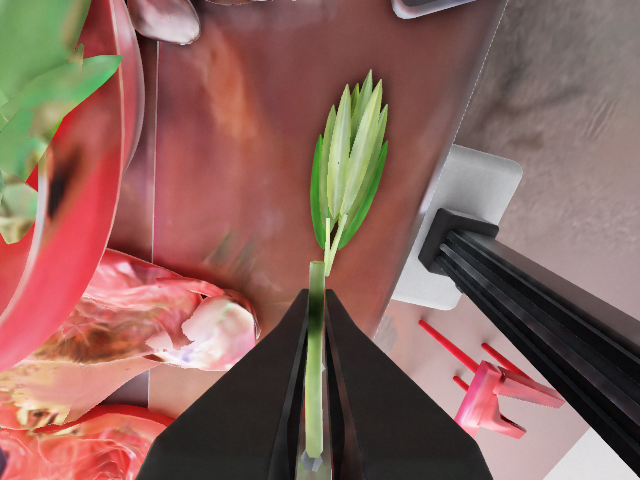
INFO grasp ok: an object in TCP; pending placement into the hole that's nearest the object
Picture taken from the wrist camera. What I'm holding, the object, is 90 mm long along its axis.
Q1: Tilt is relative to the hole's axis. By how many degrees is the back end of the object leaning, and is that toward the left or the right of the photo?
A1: 13°, toward the left.

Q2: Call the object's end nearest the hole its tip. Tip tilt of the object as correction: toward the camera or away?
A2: As correction, the tip should be tilted 9° away from the camera.
